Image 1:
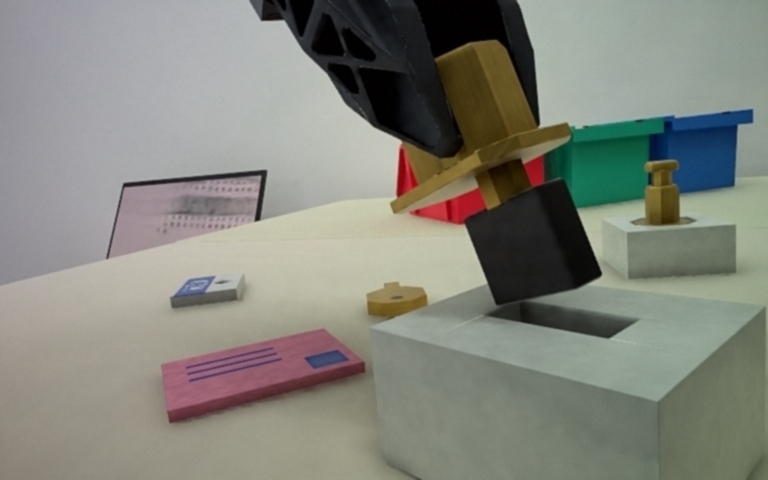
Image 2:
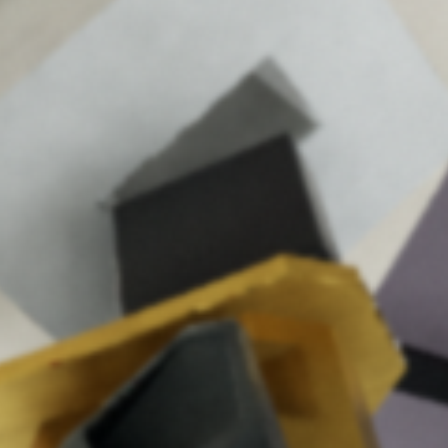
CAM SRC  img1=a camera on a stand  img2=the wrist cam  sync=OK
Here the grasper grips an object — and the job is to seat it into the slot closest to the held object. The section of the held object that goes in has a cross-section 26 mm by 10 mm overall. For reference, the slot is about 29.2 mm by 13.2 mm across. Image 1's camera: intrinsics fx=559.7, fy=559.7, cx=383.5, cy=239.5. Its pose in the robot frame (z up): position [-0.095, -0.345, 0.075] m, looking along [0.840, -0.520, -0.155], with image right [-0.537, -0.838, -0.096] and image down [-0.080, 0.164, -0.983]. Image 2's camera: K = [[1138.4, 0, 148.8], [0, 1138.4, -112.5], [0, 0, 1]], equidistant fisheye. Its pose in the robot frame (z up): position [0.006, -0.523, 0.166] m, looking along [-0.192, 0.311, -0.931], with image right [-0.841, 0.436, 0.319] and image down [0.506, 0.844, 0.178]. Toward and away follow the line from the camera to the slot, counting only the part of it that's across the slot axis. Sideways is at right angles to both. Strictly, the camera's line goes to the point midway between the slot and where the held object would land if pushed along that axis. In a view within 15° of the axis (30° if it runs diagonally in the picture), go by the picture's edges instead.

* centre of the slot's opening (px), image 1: (557, 316)
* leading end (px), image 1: (546, 292)
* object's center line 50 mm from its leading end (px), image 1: (467, 90)
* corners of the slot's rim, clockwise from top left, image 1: (484, 315), (518, 300), (638, 318), (608, 337)
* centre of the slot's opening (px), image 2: (214, 163)
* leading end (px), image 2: (211, 190)
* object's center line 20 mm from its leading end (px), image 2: (233, 297)
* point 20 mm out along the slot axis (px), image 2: (275, 227)
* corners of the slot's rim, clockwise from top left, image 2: (99, 204), (268, 55), (321, 123), (160, 266)
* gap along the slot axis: 5 mm
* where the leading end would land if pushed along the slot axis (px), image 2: (198, 175)
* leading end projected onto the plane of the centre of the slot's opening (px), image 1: (547, 314)

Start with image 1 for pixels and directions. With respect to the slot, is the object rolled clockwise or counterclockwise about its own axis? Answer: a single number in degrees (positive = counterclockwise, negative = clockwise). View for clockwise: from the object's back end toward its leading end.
-9

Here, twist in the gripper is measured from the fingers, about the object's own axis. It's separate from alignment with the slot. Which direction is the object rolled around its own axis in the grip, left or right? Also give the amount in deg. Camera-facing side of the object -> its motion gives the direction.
left, 1°

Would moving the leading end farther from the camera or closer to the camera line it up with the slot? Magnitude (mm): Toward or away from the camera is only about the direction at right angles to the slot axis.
closer, 2 mm

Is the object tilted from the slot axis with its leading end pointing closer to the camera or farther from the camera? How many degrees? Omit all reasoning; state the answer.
closer, 8°

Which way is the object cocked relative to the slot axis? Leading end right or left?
right

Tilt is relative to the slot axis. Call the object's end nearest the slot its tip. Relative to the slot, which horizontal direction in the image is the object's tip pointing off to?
Right

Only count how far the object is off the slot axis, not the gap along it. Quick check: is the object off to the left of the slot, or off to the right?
It's off to the left.

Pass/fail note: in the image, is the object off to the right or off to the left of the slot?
Off to the left

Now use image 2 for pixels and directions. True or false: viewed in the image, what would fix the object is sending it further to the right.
True
